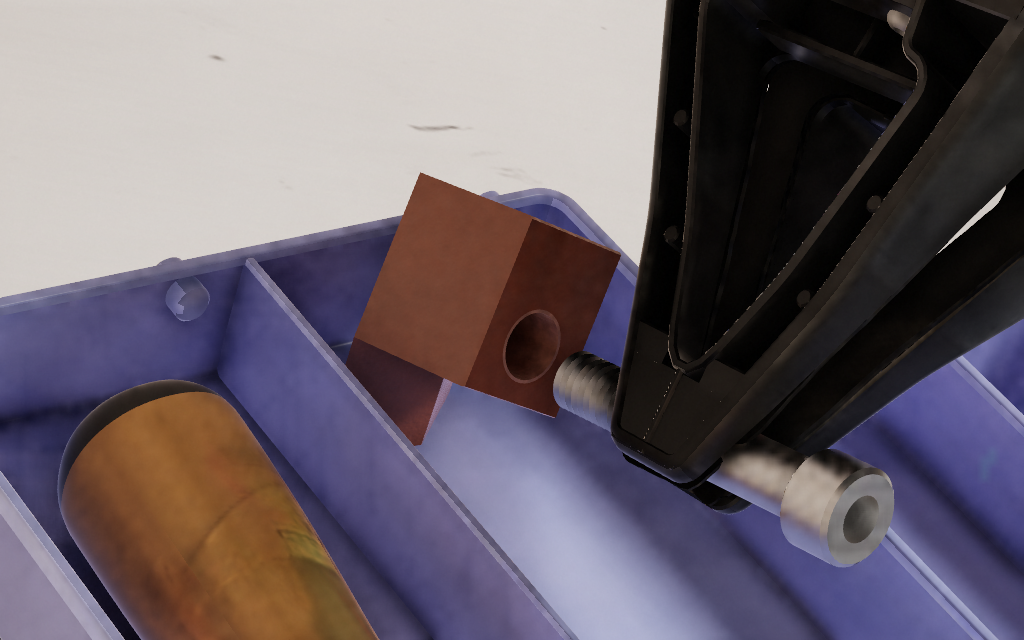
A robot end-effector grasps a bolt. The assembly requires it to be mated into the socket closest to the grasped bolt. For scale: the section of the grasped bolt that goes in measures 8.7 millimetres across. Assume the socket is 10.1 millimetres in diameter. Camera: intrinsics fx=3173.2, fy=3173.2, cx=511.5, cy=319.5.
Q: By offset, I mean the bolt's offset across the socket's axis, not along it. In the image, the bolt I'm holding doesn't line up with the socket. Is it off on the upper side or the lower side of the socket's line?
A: lower

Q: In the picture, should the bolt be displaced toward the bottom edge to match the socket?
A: No

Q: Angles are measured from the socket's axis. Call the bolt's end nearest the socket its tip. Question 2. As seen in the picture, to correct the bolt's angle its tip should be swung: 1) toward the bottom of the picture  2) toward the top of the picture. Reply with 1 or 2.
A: 1

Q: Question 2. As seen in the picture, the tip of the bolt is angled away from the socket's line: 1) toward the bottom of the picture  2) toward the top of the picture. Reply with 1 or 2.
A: 2
